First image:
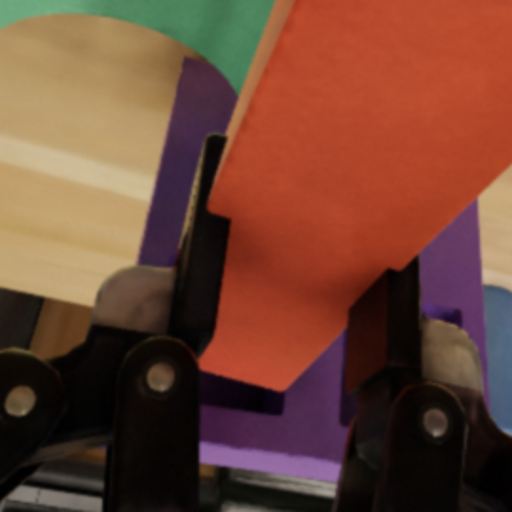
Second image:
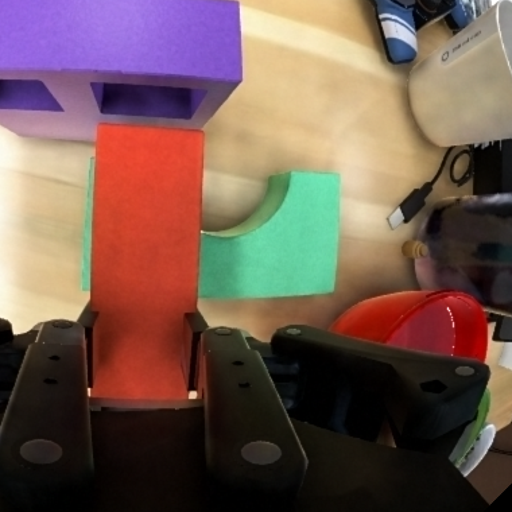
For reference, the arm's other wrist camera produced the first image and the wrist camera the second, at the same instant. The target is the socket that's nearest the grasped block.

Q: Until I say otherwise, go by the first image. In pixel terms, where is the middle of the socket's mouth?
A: [225, 331]

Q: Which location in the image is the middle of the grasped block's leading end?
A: [235, 308]

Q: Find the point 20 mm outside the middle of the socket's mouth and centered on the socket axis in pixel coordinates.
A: [240, 310]

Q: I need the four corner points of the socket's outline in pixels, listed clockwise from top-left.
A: [170, 252], [297, 277], [283, 417], [141, 394]

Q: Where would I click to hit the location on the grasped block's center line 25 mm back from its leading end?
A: [255, 275]

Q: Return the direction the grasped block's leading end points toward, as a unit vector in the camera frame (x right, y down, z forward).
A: [-0.29, 0.55, 0.79]

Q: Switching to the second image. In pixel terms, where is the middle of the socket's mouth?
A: [146, 103]

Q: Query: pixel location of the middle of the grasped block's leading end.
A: [144, 134]

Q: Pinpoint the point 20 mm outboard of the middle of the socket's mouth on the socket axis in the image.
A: [143, 154]

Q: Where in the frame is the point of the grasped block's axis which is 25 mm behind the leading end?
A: [141, 200]

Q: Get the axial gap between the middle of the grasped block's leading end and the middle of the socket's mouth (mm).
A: 12 mm

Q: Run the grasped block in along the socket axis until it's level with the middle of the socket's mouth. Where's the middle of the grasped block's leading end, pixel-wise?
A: [146, 105]

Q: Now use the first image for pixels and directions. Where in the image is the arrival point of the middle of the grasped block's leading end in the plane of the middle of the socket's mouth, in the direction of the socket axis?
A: [226, 321]

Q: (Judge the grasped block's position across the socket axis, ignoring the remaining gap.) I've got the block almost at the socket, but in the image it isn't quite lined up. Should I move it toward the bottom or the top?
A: bottom

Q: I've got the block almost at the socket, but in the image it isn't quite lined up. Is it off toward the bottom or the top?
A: top

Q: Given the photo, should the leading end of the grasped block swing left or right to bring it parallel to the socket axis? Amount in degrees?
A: left, 1°

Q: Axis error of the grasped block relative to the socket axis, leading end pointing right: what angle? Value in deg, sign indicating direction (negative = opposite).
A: 1

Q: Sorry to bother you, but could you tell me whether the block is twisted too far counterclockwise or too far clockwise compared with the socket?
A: Clockwise

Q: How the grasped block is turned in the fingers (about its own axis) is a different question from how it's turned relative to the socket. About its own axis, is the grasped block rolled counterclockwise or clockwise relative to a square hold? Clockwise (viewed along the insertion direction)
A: clockwise

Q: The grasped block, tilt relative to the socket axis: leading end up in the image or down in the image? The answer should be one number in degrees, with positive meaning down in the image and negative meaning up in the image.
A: 1

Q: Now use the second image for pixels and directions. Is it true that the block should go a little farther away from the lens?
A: No
